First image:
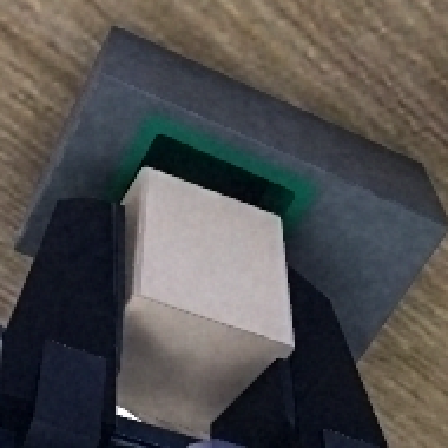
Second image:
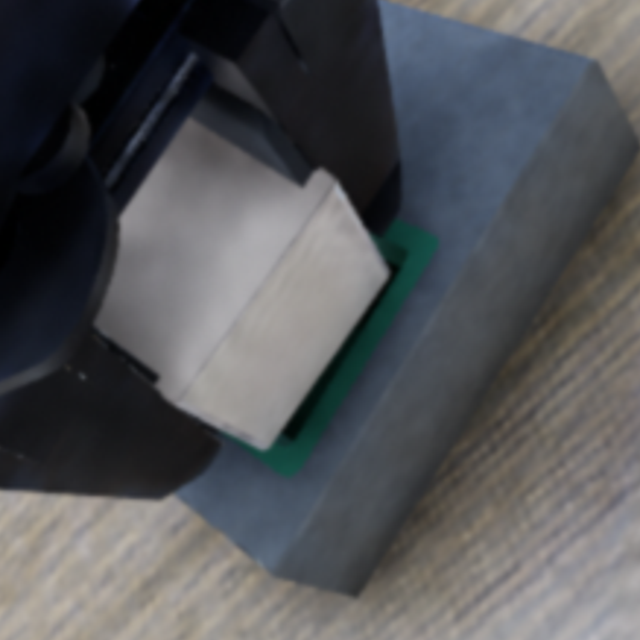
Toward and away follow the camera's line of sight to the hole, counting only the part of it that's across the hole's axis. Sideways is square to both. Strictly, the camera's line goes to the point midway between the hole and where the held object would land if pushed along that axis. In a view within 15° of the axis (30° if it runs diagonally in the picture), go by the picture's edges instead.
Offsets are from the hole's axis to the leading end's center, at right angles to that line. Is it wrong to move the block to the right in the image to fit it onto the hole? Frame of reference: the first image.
No

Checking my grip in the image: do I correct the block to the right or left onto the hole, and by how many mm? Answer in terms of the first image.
Right, 3 mm

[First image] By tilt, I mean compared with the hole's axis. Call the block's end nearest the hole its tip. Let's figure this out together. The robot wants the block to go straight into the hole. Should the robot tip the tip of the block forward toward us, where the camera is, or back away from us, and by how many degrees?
Back away from us, 13 degrees.

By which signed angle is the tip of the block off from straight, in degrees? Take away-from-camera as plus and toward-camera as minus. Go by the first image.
-13°
